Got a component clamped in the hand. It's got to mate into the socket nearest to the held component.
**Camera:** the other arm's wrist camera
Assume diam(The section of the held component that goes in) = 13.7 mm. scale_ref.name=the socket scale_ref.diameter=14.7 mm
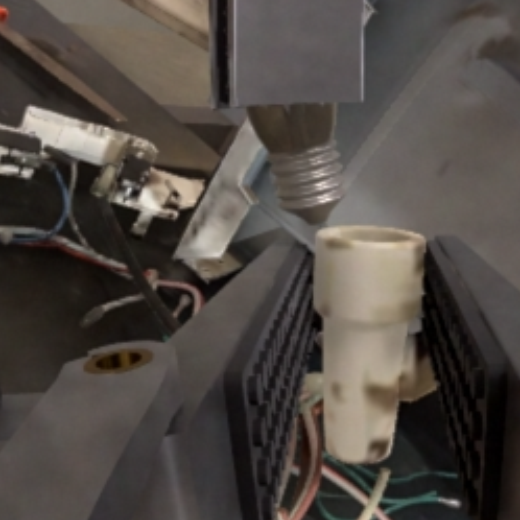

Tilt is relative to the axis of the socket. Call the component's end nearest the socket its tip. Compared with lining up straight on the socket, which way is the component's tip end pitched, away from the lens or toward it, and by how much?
Away from the lens, 5.5°

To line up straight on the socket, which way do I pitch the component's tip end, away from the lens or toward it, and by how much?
Toward the lens, 5.5°

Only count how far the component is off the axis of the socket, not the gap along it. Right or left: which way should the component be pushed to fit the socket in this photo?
It should be pushed to the right.

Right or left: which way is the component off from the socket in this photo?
It's off to the left.

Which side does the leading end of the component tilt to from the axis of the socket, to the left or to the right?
Right

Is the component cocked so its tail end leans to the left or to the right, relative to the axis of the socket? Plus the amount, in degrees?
14.8 degrees left

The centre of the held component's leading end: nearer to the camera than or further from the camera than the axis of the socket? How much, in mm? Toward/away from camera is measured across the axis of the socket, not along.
Can't tell exactly from this view: probably between 7.0 mm nearer and 4.0 mm further. A closer look or another angle would help.

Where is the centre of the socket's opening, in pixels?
(370,234)

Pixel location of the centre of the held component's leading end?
(318,222)

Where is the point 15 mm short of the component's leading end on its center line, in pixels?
(301,149)

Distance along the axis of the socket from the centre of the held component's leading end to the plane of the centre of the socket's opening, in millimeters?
1.6 mm

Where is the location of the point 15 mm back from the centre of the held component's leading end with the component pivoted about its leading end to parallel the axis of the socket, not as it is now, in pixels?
(322,146)

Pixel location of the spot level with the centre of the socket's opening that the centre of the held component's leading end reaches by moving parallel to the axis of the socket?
(318,230)
